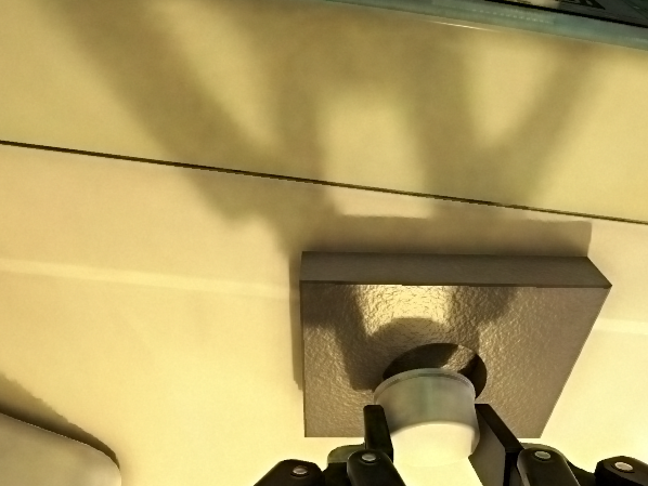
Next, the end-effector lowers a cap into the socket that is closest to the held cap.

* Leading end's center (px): (423,396)
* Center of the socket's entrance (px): (433,382)
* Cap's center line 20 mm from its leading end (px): (429,446)
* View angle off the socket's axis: 46°
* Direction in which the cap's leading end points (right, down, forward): [-0.01, -0.78, 0.63]
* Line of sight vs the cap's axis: 59°
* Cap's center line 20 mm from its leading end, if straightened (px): (432,439)
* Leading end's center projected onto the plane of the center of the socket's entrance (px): (420,385)

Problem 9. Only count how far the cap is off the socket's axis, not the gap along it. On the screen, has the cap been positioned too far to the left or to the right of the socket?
It has been positioned too far to the left.

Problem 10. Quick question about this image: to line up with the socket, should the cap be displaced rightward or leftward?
It should be displaced rightward.

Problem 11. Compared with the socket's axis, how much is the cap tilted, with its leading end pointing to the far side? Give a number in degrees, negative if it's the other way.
-11

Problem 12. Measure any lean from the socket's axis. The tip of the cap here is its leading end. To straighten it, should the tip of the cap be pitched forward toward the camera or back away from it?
The tip should be pitched back away from the camera.

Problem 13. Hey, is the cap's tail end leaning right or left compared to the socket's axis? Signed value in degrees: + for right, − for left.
-4

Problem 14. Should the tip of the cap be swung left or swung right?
It should be swung left.
